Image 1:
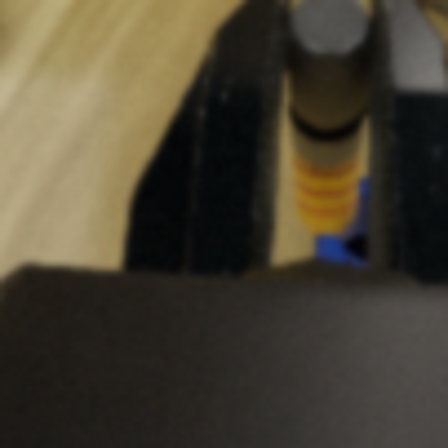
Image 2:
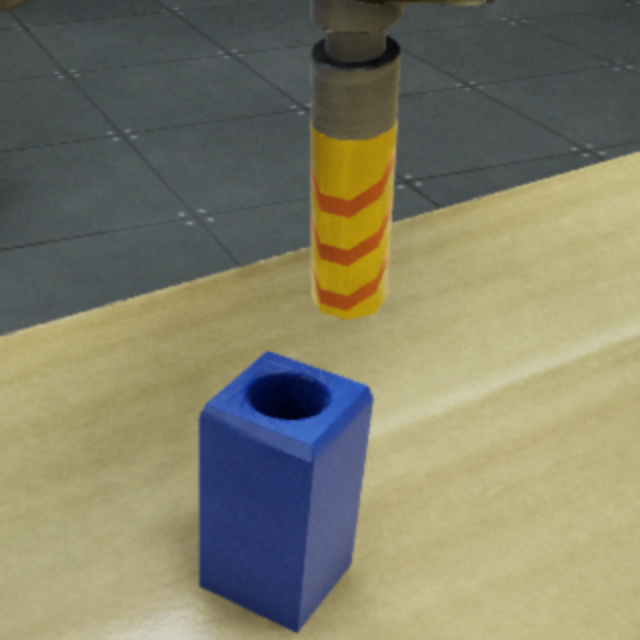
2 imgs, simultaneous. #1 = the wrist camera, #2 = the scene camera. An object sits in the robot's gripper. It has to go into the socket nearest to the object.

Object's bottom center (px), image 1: (325, 206)
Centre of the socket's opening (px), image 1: (371, 228)
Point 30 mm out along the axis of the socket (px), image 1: (378, 196)
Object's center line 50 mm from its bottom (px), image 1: (328, 78)
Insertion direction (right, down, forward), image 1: [-0.07, 0.35, 0.93]
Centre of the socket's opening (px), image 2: (288, 394)
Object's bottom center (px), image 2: (348, 298)
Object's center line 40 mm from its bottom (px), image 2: (355, 58)
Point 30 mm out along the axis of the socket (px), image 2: (298, 243)
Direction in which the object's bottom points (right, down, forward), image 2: [0.08, 0.68, 0.73]
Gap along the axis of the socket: 22.7 mm
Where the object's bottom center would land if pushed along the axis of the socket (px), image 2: (336, 410)
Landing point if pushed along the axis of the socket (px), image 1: (325, 229)

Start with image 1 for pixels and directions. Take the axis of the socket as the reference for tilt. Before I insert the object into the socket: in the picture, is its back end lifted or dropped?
Lifted

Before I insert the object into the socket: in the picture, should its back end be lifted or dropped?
Dropped

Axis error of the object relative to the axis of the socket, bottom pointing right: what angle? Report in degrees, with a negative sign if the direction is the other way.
0

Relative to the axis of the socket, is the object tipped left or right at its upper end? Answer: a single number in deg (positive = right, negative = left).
0

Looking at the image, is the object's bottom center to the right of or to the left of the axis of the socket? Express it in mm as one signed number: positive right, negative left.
-9.8
